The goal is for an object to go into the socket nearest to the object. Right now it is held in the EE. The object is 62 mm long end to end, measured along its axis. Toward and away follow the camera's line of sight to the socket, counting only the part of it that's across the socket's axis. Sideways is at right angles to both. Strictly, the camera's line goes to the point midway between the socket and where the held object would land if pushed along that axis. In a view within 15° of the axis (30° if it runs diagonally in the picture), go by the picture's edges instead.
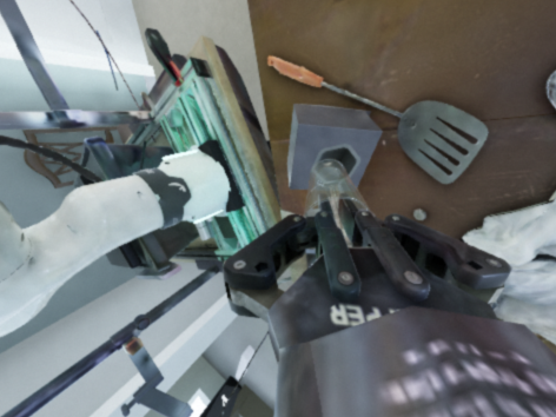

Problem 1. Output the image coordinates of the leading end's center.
(327, 172)
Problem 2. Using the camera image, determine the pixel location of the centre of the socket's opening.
(335, 165)
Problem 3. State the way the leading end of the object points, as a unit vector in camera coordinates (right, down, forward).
[-0.01, -0.70, 0.71]
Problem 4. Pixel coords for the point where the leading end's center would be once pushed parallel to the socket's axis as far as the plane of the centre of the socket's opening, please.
(324, 163)
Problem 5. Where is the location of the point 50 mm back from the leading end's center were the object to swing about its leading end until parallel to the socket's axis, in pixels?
(339, 208)
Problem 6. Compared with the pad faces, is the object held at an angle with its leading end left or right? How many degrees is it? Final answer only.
0°
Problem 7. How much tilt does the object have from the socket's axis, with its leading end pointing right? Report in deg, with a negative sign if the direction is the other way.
5
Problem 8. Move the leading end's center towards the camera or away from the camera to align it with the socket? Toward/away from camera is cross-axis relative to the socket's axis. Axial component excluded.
away
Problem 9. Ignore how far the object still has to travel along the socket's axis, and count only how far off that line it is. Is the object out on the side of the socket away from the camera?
No
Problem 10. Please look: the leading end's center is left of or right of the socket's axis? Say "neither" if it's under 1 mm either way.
left
